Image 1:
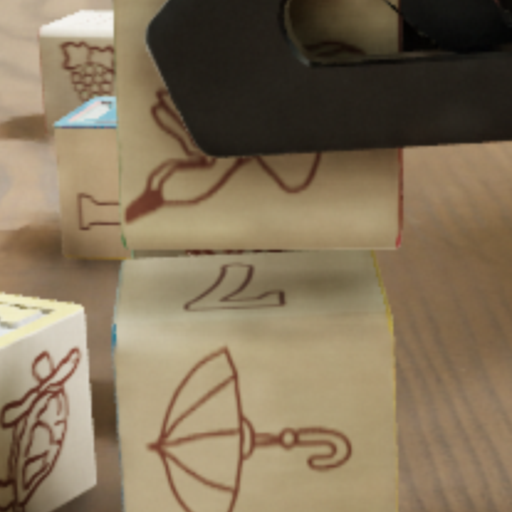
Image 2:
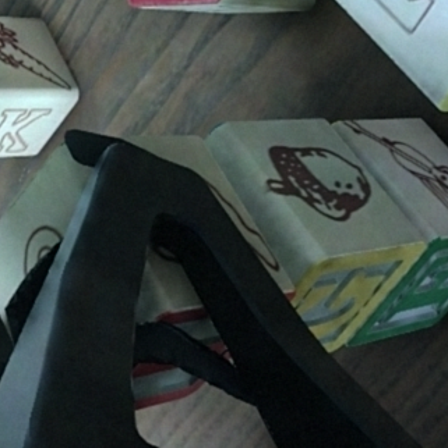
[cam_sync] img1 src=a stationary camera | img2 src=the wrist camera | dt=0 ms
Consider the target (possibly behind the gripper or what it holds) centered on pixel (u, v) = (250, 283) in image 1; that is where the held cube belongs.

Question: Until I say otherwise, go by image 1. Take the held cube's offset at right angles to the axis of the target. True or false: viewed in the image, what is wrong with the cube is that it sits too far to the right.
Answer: True
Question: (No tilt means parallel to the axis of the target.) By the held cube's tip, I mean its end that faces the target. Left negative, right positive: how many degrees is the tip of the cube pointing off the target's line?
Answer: -2°
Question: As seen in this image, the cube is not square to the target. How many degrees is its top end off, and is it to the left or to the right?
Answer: 2 degrees, to the right
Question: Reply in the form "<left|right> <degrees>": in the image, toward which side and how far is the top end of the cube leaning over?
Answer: right 2
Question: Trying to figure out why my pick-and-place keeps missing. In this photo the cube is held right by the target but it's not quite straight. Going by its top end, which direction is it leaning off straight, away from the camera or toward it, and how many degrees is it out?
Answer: Away from the camera, 4°
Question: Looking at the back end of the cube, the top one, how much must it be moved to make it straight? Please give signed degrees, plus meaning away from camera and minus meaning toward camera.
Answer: -4°
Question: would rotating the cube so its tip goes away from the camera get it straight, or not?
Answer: yes
